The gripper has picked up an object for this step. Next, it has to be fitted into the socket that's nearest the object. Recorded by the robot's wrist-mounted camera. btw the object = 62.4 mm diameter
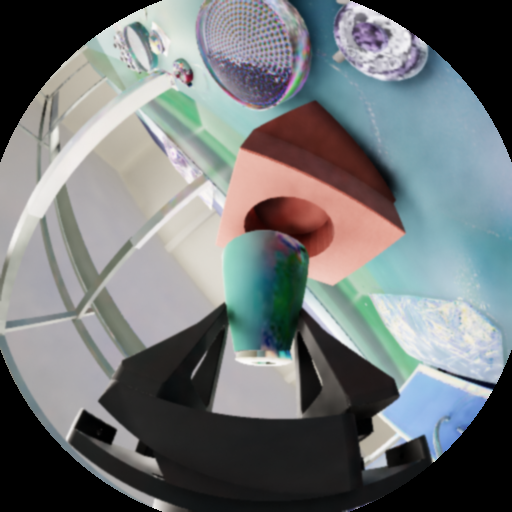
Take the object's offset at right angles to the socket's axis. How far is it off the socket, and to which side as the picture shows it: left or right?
13.3 mm to the left
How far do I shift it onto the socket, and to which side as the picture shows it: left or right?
13.3 mm to the right
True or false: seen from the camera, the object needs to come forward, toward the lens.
True
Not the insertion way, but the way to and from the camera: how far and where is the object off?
15.9 mm too far from the camera
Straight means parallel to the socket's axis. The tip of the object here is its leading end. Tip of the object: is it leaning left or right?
Left.
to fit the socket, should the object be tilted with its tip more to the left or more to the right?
right
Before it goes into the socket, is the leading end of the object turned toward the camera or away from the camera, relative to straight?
away
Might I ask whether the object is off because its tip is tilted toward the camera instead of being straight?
No
